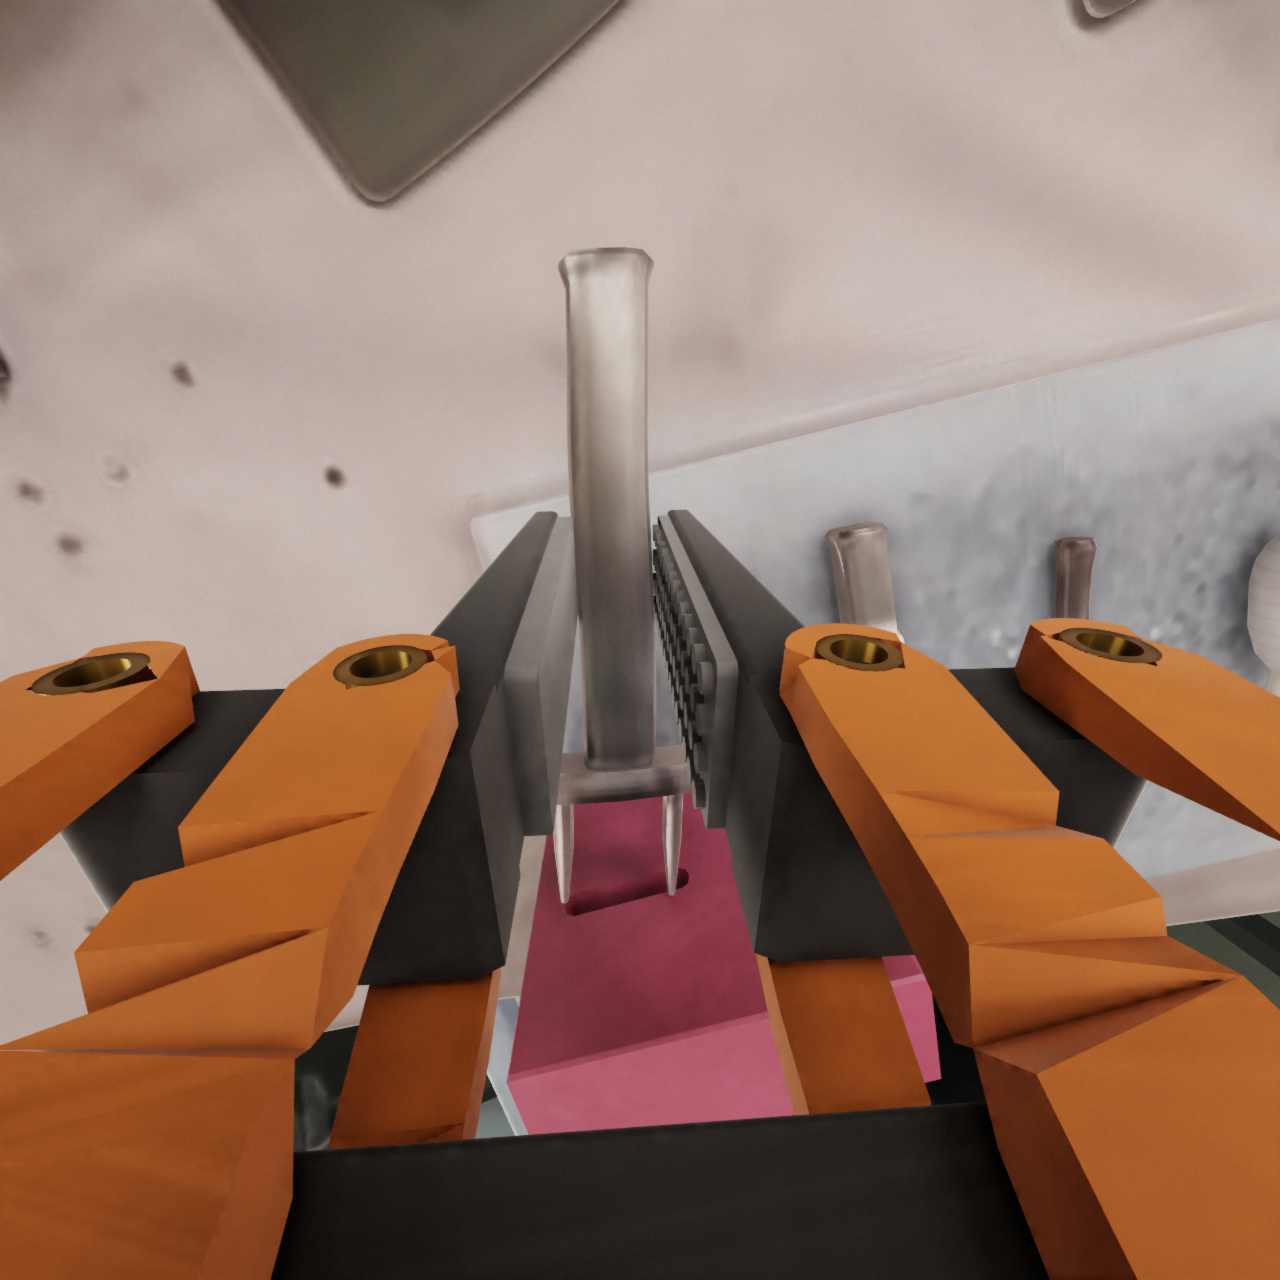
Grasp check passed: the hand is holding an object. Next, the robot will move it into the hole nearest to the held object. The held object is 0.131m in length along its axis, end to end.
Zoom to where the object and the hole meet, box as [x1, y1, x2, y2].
[230, 480, 880, 1130]
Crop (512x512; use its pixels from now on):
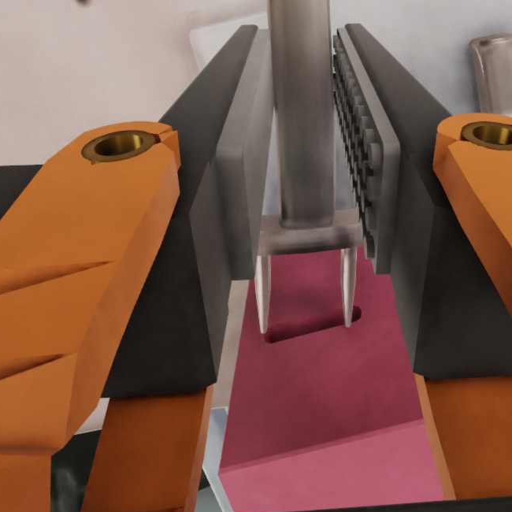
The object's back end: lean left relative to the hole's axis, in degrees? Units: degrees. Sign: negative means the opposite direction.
-13.1
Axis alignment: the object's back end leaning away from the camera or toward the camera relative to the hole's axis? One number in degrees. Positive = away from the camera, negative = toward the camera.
+2.6
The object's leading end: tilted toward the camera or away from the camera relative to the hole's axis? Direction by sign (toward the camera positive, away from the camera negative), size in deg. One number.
+2.6
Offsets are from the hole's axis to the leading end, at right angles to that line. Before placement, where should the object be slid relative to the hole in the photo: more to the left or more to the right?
It should be slid more to the right.
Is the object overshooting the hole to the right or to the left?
left
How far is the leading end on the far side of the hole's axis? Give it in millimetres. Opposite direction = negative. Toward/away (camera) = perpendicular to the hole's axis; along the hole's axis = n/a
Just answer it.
-4.5
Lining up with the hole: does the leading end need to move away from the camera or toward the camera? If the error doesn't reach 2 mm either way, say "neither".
Away
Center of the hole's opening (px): (312, 324)
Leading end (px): (305, 329)
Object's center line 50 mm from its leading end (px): (300, 162)
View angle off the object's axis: 53.6°
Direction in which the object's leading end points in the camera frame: [0.02, 0.98, 0.20]
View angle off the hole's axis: 50.2°
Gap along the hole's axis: 3.0 mm
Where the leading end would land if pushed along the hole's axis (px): (308, 337)
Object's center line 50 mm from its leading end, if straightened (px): (258, 173)
